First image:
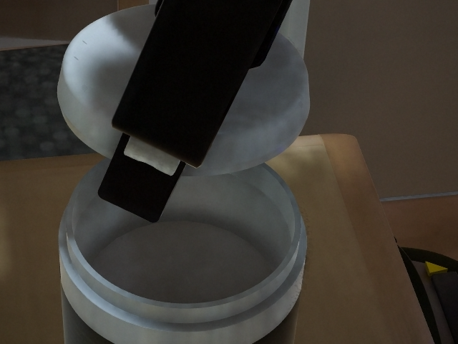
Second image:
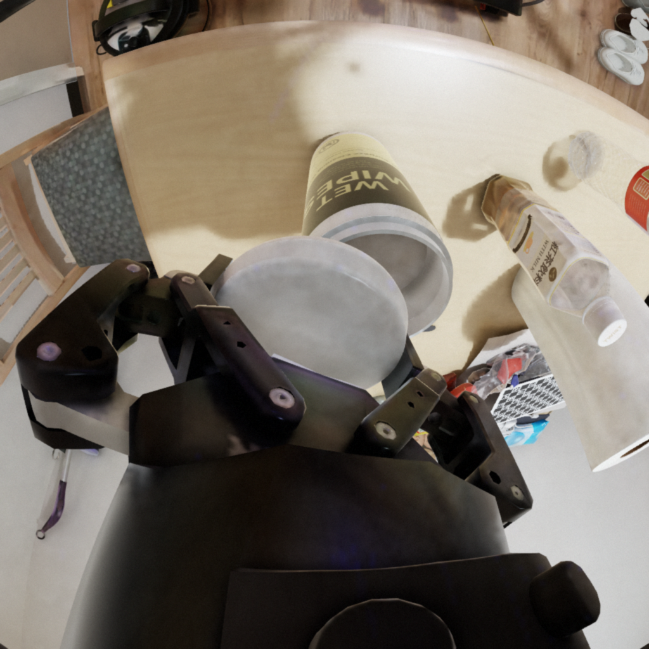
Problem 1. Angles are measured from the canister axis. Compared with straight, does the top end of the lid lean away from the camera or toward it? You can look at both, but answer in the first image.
away

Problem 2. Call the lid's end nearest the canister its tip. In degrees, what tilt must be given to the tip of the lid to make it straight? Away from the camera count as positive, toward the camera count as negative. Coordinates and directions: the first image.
+6°

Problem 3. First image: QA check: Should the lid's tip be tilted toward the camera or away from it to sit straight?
The tip should be tilted 6° away from the camera.

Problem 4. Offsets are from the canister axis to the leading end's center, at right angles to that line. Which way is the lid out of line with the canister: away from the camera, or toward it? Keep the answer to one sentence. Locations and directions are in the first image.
It is out of line away from the camera.

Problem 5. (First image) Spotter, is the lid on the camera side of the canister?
No

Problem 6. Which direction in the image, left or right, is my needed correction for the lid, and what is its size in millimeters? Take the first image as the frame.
Right, 1 mm

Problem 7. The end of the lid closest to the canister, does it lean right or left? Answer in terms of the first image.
It leans left.

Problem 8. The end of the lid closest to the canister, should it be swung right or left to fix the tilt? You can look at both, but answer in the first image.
It should be swung right.

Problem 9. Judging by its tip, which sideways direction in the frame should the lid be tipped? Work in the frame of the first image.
Right
